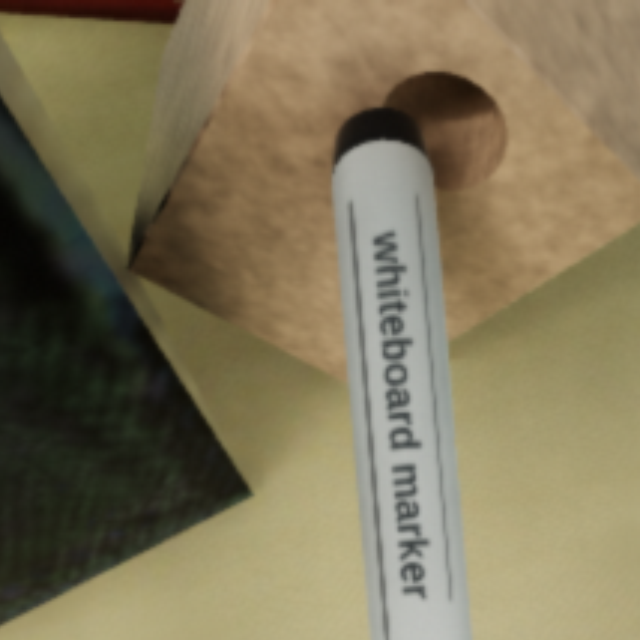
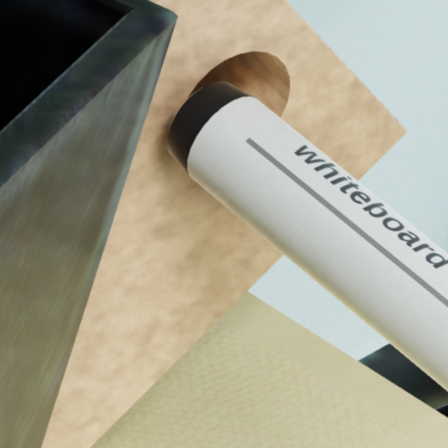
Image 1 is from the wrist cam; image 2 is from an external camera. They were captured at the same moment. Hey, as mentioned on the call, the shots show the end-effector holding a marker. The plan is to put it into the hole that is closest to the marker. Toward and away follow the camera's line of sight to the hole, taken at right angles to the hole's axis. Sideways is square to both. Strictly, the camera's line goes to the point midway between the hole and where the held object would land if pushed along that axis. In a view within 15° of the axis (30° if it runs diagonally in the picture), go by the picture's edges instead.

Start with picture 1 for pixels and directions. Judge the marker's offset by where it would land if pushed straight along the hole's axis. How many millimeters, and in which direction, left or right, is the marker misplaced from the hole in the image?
10 mm, left

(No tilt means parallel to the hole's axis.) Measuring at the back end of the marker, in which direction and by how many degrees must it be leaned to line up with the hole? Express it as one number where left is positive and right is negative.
+13°

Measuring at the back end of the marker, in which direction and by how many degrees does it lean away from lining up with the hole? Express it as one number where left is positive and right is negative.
-13°
